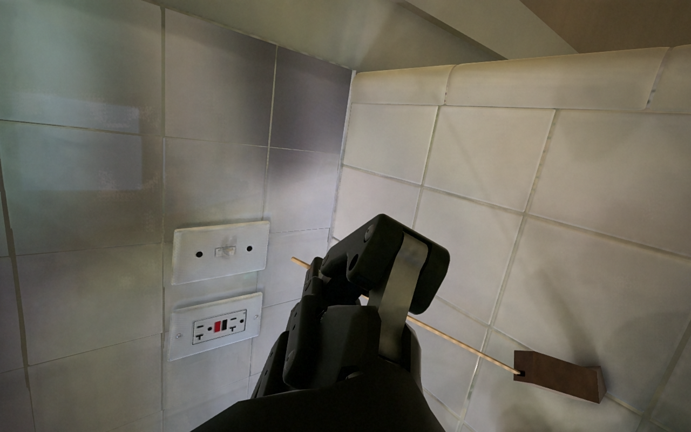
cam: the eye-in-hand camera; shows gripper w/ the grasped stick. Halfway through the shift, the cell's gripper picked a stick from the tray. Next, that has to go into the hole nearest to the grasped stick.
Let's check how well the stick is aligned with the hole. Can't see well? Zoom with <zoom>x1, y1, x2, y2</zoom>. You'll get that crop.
<zoom>450, 320, 550, 420</zoom>
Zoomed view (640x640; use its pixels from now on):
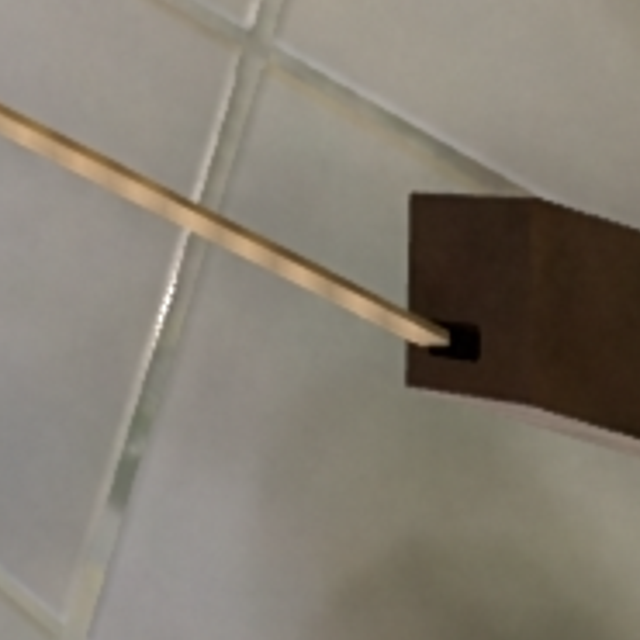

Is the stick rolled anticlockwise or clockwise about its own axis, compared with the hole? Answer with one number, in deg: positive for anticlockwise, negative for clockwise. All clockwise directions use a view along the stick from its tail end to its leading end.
8

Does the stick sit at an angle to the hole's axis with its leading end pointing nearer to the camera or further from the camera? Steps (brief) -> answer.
If it were straight, the stick would be seen about 48° from end-on
It's seen about 44° from end-on
Its tail end leans 48 - 44 = 4° nearer to the camera, so its leading end points further from the camera
Final answer: Further

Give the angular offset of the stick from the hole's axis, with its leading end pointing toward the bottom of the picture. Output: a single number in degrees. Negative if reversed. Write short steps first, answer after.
Leading end at [434, 338]
50 mm back along its center line: [73, 155]
If it were straight, that would be at [33, 213]
The difference has a component of 67.4 px toward the top of the picture
At about 9.98 px/mm, that's 67.4 / 9.98 = 6.8 mm
Its tail end leans asin(6.8 / 50) = 8° that way, so its leading end points toward the bottom of the picture
Final answer: 8
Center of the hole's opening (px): [453, 340]
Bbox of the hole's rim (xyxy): [427, 318, 480, 362]
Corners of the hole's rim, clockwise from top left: [428, 318], [480, 324], [479, 362], [427, 355]
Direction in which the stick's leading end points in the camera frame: [0.86, 0.48, 0.18]
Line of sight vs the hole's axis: 48 degrees
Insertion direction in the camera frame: [0.93, 0.34, 0.14]
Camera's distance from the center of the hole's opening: 27.4 cm
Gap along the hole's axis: 2.5 mm
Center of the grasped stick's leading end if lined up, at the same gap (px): [434, 334]
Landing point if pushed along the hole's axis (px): [453, 344]
